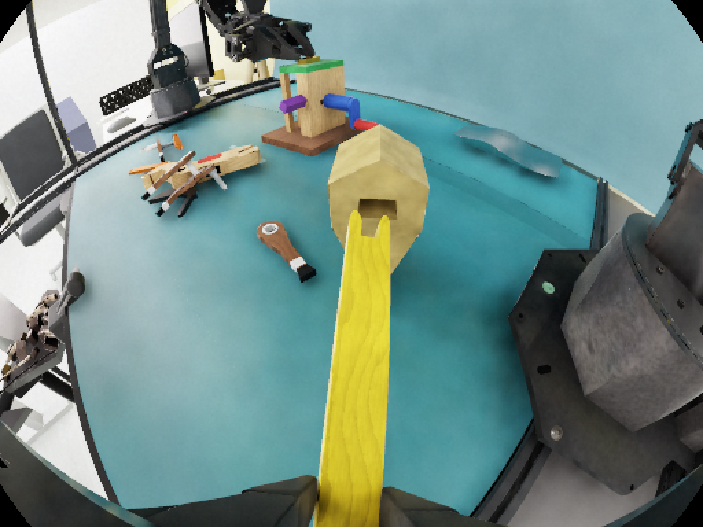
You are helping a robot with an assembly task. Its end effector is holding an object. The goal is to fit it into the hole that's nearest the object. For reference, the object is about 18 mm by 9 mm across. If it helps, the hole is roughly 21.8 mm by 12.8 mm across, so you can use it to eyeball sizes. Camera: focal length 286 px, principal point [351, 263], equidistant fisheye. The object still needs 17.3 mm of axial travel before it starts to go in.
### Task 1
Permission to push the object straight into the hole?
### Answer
Not yet. Swing the object's tail end 6 deg towards the camera, pivoting on its leading end. Turn it 10 deg counterclockwise, as seen from its tail end. Shift the object 4 mm right and 8 mm away from the camera. Then push it straight in.
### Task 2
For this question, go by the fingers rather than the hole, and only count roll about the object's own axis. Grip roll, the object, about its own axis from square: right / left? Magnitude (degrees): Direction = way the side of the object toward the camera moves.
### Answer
Right, 8 deg
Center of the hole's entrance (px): [377, 209]
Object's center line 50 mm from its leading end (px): [362, 314]
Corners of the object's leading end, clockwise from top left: [353, 208], [387, 215], [384, 225], [350, 219]
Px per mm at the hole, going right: 1.9
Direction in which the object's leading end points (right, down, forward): [0.08, -0.80, 0.60]
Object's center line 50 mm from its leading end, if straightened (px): [362, 307]
